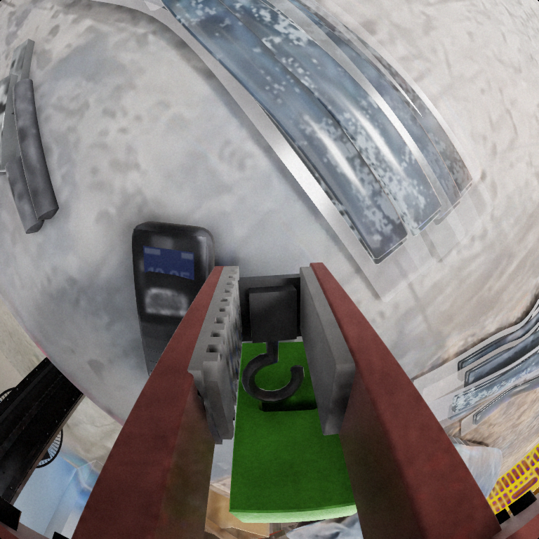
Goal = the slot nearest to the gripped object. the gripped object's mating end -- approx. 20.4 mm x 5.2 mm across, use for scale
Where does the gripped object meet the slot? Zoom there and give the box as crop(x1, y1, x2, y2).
crop(160, 250, 390, 480)
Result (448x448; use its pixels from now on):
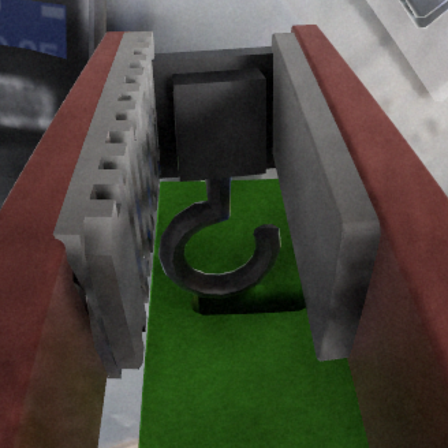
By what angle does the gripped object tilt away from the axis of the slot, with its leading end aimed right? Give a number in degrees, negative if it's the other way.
1
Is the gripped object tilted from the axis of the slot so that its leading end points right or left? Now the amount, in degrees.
right, 1 degree
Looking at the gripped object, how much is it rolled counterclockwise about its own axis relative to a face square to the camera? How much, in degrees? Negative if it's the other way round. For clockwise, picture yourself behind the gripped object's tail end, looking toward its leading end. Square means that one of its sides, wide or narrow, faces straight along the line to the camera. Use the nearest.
7
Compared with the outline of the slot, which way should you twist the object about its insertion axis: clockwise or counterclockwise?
Twist it clockwise.
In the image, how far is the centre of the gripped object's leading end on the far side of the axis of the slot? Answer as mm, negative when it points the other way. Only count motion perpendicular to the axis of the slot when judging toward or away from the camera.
-0.3
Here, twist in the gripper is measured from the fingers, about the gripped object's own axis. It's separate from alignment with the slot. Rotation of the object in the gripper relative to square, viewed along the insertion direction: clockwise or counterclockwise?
Counterclockwise
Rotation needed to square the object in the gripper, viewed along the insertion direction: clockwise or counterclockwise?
Clockwise
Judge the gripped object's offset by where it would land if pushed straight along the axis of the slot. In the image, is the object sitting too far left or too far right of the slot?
Left
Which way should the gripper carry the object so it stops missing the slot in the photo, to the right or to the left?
It should carry it to the right.
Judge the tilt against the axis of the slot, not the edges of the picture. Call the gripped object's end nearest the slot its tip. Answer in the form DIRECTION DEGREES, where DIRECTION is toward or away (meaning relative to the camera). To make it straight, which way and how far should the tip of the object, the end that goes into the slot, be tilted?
away 17
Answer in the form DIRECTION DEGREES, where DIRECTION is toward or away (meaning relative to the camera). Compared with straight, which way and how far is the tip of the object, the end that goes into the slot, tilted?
toward 17
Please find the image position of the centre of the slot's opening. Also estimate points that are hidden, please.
(250, 299)
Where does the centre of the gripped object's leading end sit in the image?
(221, 295)
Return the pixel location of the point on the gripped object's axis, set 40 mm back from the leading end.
(214, 77)
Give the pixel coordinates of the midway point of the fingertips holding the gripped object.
(213, 90)
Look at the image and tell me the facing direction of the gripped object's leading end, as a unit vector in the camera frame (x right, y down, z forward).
[0.03, 0.97, 0.23]
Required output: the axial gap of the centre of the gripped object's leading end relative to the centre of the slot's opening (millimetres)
1.7 mm
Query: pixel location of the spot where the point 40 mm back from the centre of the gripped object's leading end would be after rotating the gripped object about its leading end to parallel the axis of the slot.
(218, 119)
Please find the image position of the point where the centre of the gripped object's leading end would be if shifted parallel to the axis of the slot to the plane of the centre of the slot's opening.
(222, 300)
